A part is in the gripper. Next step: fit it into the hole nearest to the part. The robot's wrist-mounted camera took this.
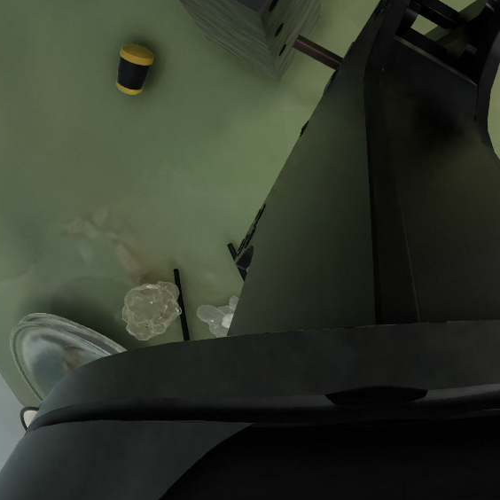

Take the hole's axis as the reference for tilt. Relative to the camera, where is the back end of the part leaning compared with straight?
Away from the camera

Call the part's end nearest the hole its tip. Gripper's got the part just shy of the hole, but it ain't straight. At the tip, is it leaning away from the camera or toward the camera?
Toward

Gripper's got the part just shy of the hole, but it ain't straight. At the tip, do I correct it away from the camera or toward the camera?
Away
